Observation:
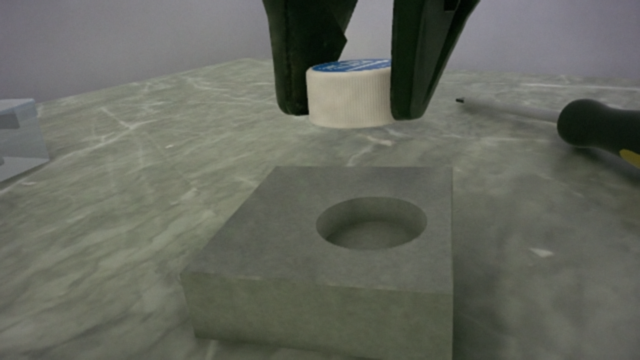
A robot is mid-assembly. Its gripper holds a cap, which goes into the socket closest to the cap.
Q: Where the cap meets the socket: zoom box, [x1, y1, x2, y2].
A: [200, 0, 520, 320]
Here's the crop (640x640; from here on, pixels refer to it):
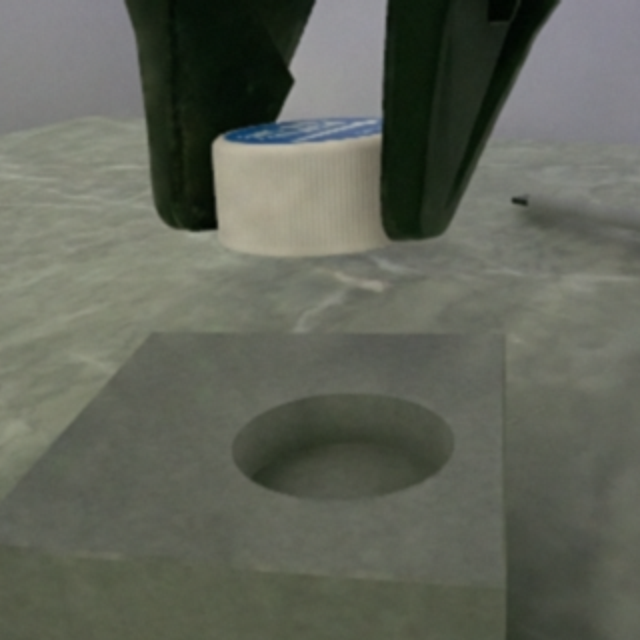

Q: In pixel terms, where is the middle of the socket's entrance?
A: (341, 441)

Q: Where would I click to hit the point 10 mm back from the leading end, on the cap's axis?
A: (314, 163)

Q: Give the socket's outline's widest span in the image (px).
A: 223

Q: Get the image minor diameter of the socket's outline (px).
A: 106

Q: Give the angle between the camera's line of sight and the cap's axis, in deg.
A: 77

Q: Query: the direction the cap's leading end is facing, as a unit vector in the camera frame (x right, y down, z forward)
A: [0.08, 0.93, 0.35]

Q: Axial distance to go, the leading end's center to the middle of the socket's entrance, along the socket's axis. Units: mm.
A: 25.8 mm

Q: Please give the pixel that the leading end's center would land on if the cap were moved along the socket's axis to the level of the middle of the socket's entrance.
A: (328, 388)

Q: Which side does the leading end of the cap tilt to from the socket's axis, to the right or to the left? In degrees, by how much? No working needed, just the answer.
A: 1° left

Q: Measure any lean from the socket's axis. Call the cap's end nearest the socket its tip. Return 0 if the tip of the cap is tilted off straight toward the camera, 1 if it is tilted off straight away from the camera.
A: 0

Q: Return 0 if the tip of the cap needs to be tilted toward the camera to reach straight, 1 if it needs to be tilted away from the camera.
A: 1

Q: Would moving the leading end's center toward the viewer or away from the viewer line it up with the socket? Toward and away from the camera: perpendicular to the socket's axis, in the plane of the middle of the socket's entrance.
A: toward

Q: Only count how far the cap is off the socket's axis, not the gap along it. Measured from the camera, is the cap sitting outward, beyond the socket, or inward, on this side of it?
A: Outward

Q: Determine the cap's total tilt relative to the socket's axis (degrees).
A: 2
